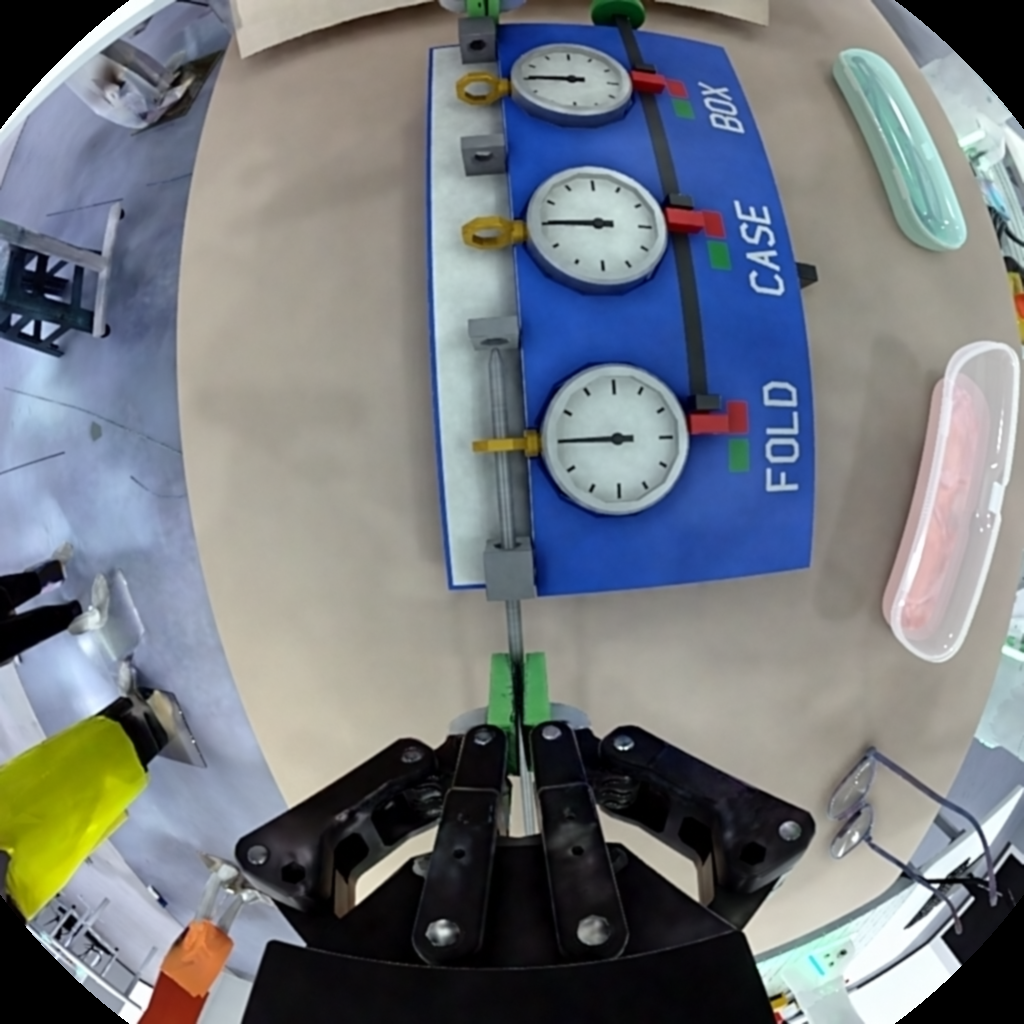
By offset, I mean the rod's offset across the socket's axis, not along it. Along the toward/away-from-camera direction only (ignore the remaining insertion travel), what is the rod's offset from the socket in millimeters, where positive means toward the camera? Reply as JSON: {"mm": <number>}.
{"mm": 2.6}
